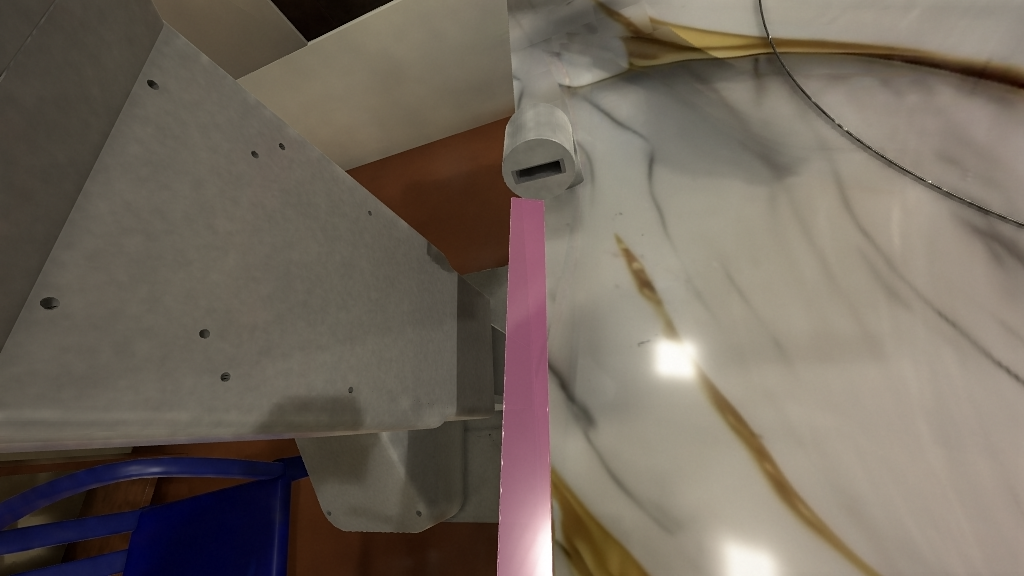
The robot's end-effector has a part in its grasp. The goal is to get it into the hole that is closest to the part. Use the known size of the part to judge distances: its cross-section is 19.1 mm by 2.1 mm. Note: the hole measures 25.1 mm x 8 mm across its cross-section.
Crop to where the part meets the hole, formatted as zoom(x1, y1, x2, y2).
zoom(450, 150, 610, 310)
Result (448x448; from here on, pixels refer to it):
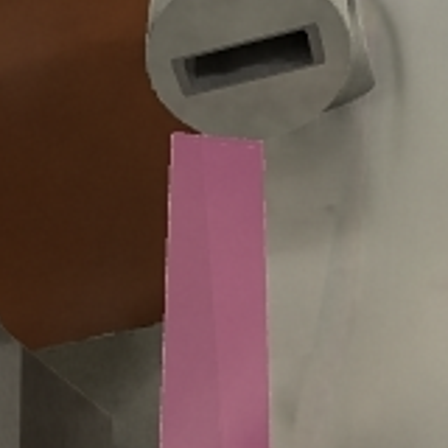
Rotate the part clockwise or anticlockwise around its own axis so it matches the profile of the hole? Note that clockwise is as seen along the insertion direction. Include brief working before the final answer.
Across its leading end, its midline runs from (172, 133) to (262, 144)
Matched to the hole, that would run from (173, 148) to (262, 129)
So it's rolled about 26° clockwise
So: anticlockwise
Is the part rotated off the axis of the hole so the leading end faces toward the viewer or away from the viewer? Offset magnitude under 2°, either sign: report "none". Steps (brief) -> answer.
If it were straight, the part would be seen about 40° from end-on
It's seen about 45° from end-on
Its tail end leans 45 - 40 = 5° away from the viewer, so its leading end points toward the viewer
So: toward
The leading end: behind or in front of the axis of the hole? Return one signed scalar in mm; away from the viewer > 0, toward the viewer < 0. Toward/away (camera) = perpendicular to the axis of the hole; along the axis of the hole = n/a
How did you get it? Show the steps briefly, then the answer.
Leading end at (217, 138), hole at (247, 61)
Gap along the axis ≈ 5.2 mm
Pushed straight in, it lands at (217, 122)
Its miss has a component of 60.5 px away from the viewer
Scale that way ≈ 4.04 px/mm
Offset = 60.5 / 4.04 = 15.0 mm
So: 15.0
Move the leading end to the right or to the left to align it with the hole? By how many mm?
right, 6.1 mm
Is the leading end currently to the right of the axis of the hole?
no
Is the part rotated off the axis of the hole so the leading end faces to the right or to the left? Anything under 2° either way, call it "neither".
neither
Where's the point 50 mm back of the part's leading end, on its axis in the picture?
(216, 340)
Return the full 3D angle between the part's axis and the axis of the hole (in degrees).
5°
